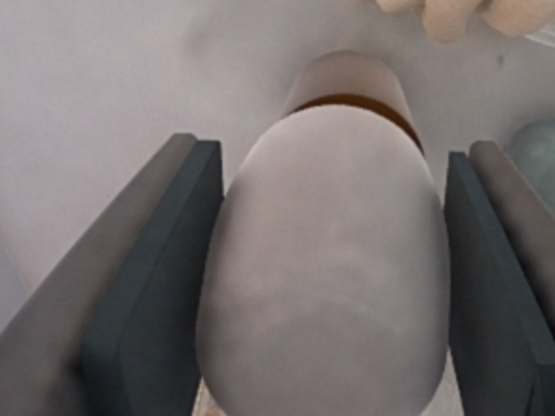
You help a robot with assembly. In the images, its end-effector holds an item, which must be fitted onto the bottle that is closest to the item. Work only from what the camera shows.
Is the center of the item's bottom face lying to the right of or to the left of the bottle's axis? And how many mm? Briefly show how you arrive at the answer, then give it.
Leading end at [335, 199], bottle at [345, 179]
Gap along the axis ≈ 23.6 mm
Pushed straight on, it lands at [336, 151]
Its miss has a component of 9.1 px to the left
Scale that way ≈ 5.33 px/mm
Offset = 9.1 / 5.33 = 1.7 mm
So: 1.7 mm left
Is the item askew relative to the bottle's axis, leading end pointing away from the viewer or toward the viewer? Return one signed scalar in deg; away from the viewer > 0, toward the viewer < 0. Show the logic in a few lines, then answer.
If it were straight, the item would be seen about 22° from end-on
It's seen about 22° from end-on
Its rear end leans 22 - 22 = 0°
So: 0
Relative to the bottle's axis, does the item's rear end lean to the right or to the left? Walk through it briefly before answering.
Leading end at [335, 199]
30 mm back along its center line: [325, 304]
If it were straight, that would be at [333, 305]
The difference has a component of 8.0 px to the left
At about 9.27 px/mm, that's 8.0 / 9.27 = 0.9 mm
Its rear end leans asin(0.9 / 30) = 2° that way, so its leading end points to the right
So: Left
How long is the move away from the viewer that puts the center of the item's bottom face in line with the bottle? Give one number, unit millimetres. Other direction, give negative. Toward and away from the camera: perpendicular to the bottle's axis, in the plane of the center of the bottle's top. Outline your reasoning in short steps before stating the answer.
Leading end at [335, 199], bottle at [345, 179]
Gap along the axis ≈ 23.6 mm
Pushed straight on, it lands at [336, 151]
Its miss has a component of 27.8 px toward the viewer
Scale that way ≈ 5.03 px/mm
Offset = 27.8 / 5.03 = 5.5 mm
So: 5.5
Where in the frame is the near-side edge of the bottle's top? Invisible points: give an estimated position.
[345, 101]
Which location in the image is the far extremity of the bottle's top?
[345, 250]
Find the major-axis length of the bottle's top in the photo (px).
157
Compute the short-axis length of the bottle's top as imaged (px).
147
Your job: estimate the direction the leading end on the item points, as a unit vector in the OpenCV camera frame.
[0.03, -0.39, 0.92]
